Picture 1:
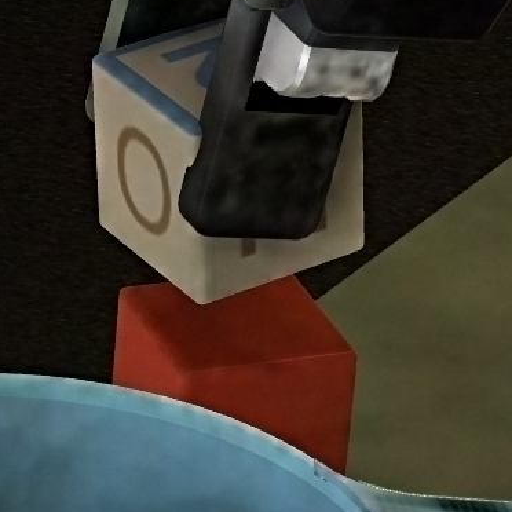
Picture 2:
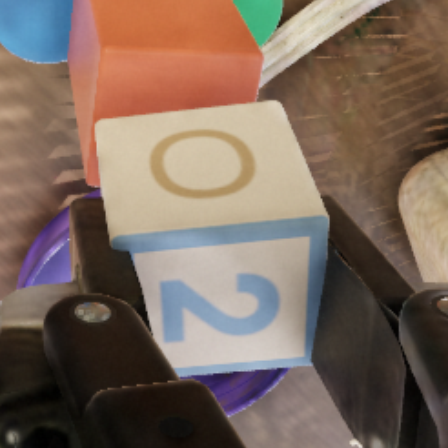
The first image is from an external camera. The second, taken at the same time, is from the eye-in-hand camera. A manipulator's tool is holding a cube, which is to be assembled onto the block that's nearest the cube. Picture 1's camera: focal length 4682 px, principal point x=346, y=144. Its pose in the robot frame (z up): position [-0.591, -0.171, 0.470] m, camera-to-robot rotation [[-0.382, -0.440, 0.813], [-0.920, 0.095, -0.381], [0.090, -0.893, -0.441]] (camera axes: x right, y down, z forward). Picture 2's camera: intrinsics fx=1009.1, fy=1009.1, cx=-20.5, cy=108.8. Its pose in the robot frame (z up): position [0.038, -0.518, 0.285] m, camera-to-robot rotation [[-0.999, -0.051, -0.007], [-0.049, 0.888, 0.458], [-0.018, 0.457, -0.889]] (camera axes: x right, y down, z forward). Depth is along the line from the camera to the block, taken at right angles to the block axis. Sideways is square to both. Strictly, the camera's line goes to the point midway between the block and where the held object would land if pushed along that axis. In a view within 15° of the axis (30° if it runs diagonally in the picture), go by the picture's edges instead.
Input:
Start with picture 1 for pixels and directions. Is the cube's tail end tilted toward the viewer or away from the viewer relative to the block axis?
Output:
Toward
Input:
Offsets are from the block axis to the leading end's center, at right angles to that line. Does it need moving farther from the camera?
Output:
Yes.
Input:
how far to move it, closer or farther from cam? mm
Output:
farther, 2 mm
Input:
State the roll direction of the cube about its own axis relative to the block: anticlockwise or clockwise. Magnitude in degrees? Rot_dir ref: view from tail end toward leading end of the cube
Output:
11.0 degrees anticlockwise
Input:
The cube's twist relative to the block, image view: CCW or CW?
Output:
CCW
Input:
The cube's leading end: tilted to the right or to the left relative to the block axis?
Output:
Right
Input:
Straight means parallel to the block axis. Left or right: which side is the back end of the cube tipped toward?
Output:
Left
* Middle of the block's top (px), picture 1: x=238, y=318
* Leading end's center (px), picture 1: x=231, y=238
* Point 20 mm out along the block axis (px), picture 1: x=248, y=205
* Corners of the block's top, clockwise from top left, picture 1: x=116, y=284, x=290, y=265, x=361, y=352, x=183, y=374
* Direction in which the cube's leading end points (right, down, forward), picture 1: [0.01, 0.87, 0.49]
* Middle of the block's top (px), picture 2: x=173, y=124
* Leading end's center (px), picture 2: x=189, y=179
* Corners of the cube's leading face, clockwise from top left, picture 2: x=93, y=116, x=280, y=96, x=277, y=237, x=107, y=253
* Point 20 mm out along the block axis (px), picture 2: x=191, y=180
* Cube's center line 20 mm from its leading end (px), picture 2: x=209, y=258
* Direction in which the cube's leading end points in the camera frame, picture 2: [0.02, -0.56, 0.83]
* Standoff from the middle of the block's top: 1.5 cm
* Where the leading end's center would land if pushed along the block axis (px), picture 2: x=175, y=137
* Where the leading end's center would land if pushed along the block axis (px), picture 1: x=223, y=323
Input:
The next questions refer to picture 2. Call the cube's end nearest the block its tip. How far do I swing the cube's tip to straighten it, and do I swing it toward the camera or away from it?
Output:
6.3°, away from the camera
